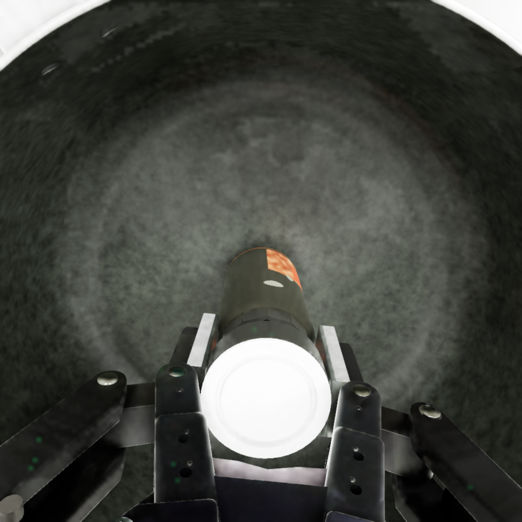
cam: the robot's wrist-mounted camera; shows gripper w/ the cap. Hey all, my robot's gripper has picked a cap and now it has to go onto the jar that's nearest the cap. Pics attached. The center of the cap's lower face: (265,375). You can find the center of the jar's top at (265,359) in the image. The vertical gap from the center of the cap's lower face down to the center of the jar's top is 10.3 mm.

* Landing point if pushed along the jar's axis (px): (264,359)

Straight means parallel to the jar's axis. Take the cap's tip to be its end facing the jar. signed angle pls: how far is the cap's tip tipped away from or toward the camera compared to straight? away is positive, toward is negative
+6°
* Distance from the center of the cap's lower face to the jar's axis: 0.4 mm
